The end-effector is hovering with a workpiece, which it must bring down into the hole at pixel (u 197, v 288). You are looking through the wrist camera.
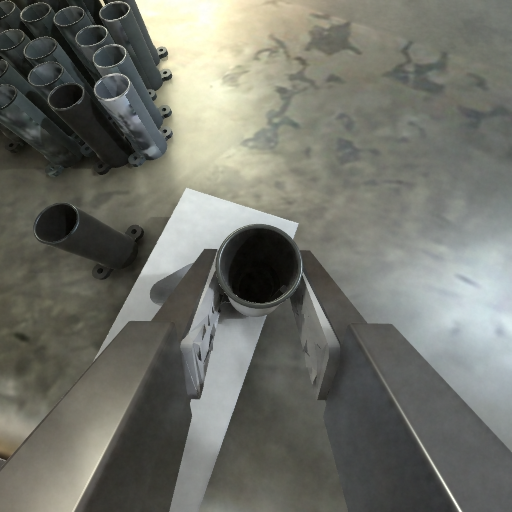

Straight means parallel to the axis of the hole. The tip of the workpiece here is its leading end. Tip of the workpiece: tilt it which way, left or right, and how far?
4° to the right

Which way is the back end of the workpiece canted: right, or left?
It's canted right.

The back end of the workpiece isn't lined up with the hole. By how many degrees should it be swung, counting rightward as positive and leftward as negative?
-4°

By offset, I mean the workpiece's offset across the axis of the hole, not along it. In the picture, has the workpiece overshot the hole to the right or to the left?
It has overshot to the right.

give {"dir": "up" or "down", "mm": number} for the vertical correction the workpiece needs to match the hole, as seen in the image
{"dir": "up", "mm": 1.0}
